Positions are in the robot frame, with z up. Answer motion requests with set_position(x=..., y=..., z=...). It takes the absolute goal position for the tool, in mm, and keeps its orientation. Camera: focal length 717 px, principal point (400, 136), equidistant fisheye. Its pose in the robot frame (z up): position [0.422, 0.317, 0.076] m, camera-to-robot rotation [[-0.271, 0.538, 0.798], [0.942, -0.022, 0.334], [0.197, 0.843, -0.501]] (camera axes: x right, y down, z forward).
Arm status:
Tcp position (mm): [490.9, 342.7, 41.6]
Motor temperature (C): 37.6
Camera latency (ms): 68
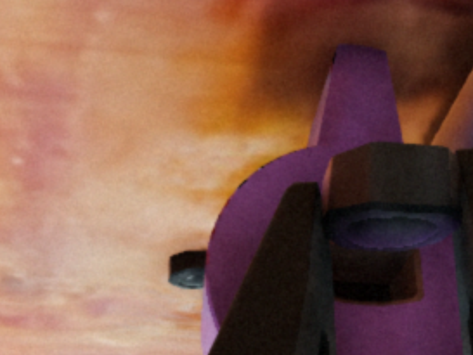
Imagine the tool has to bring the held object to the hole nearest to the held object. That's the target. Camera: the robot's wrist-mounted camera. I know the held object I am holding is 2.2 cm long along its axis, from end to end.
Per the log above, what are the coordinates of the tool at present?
[490.9, 342.7, 41.6]
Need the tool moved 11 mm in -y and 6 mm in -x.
set_position(x=484.9, y=331.7, z=41.6)
